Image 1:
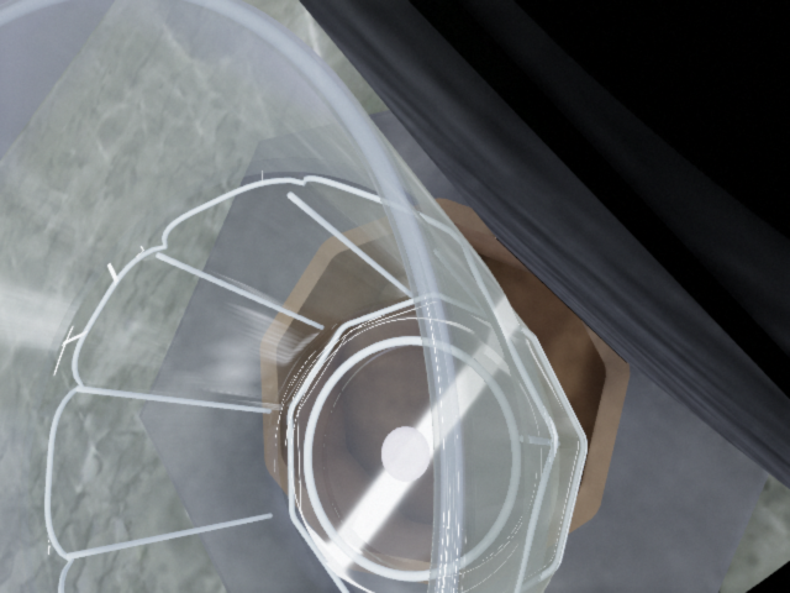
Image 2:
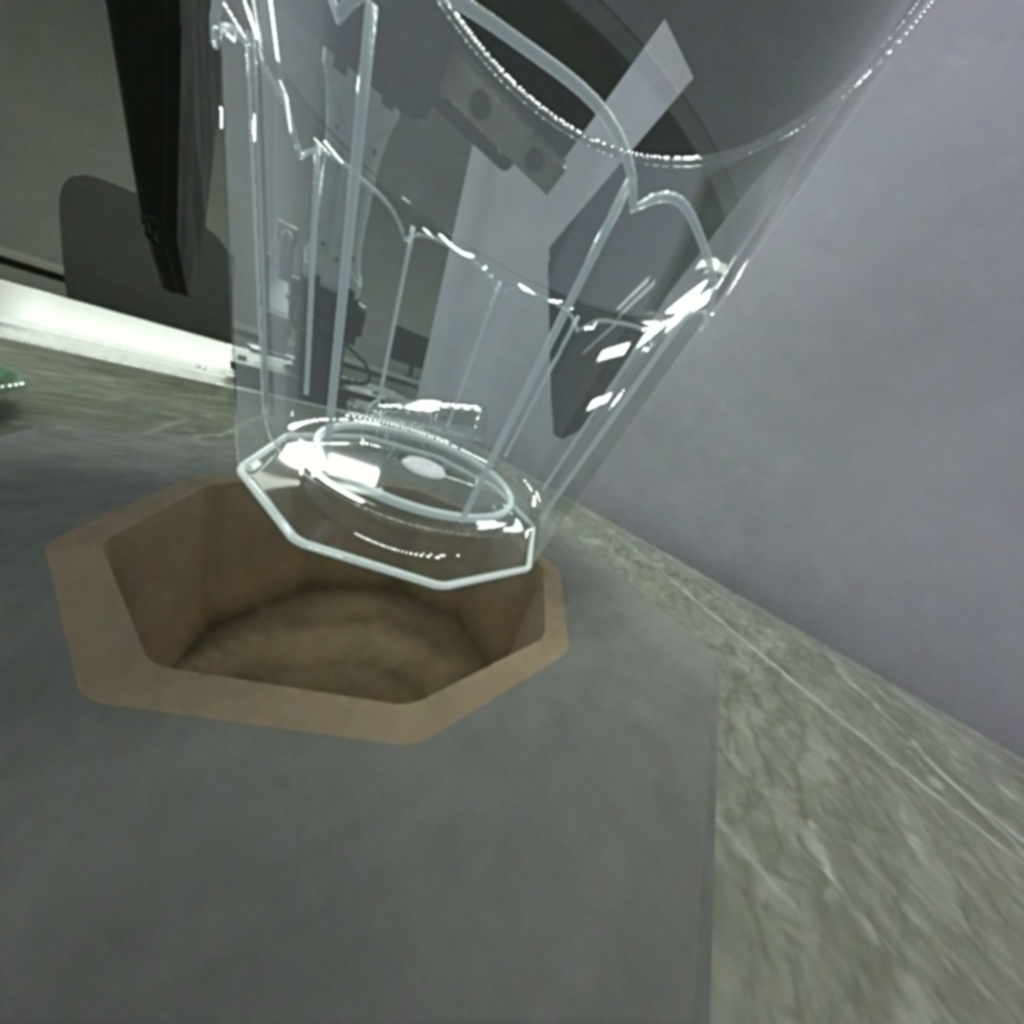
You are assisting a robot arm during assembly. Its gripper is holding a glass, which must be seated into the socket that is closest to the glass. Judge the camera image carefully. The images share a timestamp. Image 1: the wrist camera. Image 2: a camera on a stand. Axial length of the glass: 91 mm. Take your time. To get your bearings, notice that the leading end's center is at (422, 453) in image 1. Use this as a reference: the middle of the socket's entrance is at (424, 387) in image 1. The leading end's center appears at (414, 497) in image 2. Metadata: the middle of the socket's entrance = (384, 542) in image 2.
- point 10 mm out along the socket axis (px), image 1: (410, 386)
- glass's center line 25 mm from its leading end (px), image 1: (361, 454)
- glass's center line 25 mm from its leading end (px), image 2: (449, 393)
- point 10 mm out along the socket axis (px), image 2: (394, 497)
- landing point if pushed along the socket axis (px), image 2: (408, 521)
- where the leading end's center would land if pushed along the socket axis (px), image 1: (431, 451)

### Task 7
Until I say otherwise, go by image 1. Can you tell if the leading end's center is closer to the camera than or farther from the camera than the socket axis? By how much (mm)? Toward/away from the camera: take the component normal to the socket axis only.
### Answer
0 mm

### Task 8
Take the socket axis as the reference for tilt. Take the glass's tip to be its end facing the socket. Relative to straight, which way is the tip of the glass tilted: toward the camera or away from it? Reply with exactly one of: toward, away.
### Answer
toward

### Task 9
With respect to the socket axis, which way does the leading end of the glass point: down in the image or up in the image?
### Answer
down

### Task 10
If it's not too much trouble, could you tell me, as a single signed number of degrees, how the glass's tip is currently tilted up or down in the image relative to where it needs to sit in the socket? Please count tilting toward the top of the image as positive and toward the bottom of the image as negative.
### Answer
-4°
